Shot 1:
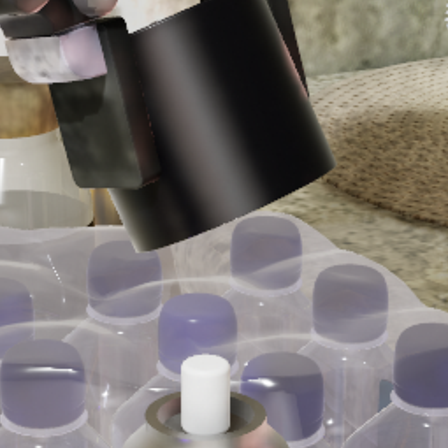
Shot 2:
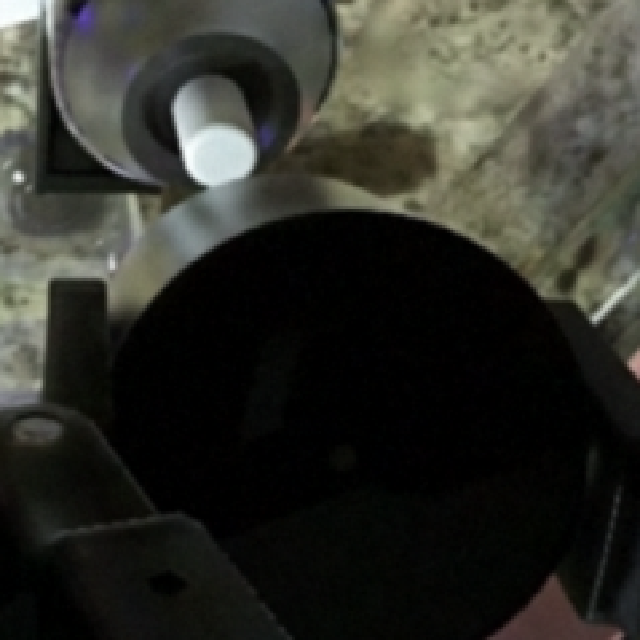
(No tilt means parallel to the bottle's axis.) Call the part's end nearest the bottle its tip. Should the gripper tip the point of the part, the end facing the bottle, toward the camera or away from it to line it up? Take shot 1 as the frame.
Away from it
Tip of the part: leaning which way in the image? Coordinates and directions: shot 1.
Right
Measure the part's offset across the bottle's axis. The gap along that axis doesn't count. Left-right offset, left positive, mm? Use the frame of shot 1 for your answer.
-7.5 mm
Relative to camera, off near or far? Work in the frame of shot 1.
Near
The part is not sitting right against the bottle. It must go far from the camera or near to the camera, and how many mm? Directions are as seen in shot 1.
Far from the camera, by 2.5 mm.
